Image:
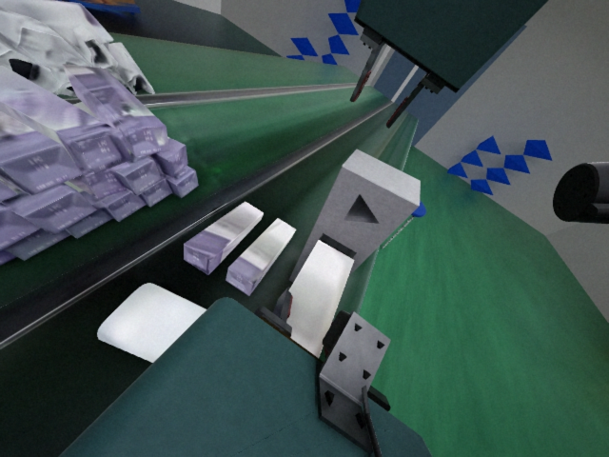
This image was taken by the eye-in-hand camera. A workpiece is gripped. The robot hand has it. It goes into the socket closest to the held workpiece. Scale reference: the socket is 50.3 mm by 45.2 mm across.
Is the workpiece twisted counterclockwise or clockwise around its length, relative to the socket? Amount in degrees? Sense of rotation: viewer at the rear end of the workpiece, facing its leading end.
0 degrees

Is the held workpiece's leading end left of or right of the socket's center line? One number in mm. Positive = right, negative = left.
0.5

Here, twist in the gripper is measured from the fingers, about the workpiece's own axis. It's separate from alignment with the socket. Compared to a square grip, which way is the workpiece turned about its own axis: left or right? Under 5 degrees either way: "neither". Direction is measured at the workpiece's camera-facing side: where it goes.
Left

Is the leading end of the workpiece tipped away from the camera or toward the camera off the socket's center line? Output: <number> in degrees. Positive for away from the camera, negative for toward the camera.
-4

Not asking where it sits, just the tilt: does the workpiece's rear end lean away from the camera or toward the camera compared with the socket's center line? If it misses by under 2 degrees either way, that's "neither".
Away

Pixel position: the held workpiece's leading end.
(330, 258)

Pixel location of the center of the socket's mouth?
(332, 252)

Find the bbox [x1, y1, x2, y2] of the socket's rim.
[312, 232, 356, 269]

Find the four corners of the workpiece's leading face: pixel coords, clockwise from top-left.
(318, 239), (354, 260), (340, 275), (309, 257)

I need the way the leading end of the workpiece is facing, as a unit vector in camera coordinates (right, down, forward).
[0.45, -0.63, 0.63]

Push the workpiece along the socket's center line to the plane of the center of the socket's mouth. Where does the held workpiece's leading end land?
(333, 250)
